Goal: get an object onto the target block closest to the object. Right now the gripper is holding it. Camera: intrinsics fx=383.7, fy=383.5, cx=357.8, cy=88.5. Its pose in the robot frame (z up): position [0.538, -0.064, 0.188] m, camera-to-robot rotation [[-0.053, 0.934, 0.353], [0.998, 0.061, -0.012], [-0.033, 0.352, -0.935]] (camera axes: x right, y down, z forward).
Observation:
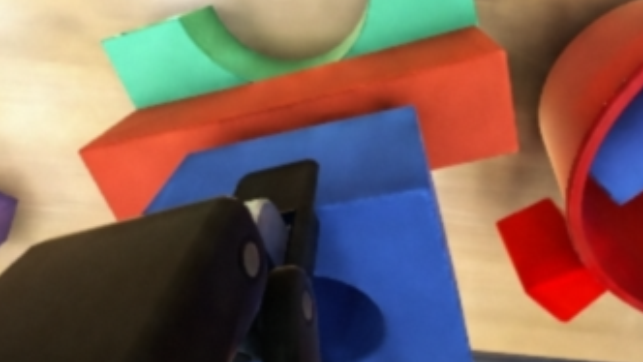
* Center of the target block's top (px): x=292, y=153
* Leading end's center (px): x=330, y=218
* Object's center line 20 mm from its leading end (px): x=323, y=266
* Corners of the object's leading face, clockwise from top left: x=186, y=152, x=414, y=102, x=455, y=276, x=268, y=303
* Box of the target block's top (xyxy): [73, 48, 521, 237]
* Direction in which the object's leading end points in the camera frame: [0.05, -0.43, 0.90]
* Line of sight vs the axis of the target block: 32.2 degrees
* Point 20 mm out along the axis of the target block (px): x=279, y=188
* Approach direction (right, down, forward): [0.03, -0.35, 0.94]
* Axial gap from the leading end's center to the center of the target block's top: 5 mm
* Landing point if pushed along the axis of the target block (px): x=331, y=209
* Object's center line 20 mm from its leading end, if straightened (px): x=323, y=262

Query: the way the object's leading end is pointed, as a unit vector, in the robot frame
[-0.08, 0.01, -1.00]

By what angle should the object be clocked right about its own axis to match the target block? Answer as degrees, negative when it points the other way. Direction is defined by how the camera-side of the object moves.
0.1

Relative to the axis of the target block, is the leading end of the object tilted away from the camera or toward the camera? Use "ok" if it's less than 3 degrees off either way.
Toward

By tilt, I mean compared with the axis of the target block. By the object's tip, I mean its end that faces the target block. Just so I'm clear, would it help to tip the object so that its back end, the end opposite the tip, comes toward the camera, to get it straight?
Yes

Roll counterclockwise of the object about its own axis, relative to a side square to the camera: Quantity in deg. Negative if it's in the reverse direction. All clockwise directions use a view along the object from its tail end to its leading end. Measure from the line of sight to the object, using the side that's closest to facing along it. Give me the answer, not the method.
23.6

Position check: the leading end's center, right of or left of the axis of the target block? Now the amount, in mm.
18 mm right

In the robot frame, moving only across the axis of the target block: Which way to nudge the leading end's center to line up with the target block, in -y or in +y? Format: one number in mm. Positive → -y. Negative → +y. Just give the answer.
14

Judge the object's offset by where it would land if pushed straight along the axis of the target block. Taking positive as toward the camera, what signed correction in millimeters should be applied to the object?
+19 mm

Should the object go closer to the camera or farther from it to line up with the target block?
Closer

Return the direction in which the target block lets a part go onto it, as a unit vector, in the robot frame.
[0.00, 0.00, -1.00]
